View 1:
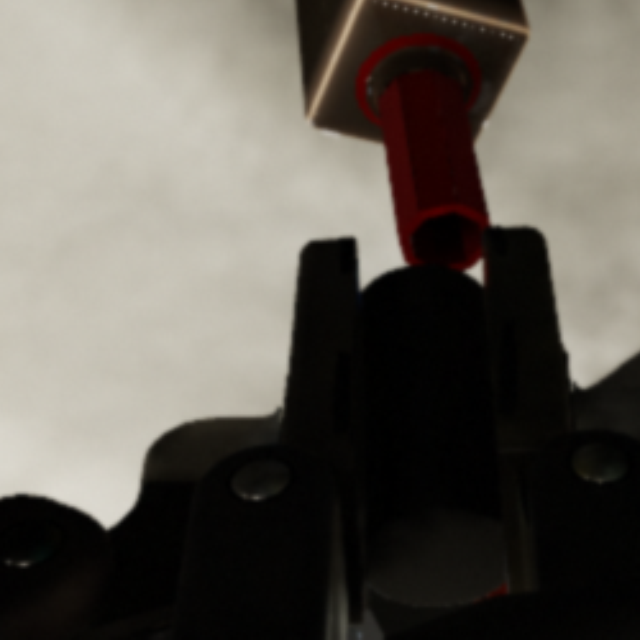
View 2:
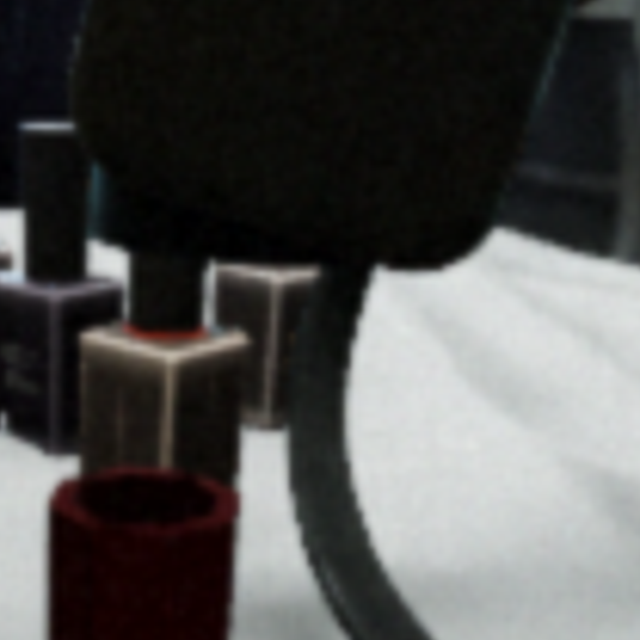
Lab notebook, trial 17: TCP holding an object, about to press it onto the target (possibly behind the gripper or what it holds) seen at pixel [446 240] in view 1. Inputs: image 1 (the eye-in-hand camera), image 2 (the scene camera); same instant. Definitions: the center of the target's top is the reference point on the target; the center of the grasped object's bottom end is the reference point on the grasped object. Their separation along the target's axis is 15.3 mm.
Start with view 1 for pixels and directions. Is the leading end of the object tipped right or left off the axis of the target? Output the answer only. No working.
Right
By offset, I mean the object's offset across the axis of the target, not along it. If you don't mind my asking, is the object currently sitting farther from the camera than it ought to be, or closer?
closer
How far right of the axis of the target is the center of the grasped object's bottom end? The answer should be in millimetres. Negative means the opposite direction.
-4.5
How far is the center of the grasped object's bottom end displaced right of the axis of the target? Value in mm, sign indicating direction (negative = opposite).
-4.5
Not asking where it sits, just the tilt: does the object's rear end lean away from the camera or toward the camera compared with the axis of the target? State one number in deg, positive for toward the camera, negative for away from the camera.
2
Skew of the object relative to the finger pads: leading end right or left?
Left
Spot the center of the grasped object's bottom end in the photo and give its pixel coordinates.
(422, 313)
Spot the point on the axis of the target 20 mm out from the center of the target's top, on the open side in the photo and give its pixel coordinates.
(467, 356)
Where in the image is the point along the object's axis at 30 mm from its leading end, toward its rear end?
(437, 521)
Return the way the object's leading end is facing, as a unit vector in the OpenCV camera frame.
[-0.07, -0.64, 0.76]
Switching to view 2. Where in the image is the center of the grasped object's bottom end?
(224, 248)
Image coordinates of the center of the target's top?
(145, 498)
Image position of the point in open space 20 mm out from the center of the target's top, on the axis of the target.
(158, 172)
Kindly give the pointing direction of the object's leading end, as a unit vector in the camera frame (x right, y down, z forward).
[-0.07, 0.93, 0.36]
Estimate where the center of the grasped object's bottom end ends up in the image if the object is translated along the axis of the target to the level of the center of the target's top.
(210, 481)
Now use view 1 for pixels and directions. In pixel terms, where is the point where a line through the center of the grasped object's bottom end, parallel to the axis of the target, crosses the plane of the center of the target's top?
(408, 226)
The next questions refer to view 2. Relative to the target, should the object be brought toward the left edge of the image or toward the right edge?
It should be brought toward the left edge.
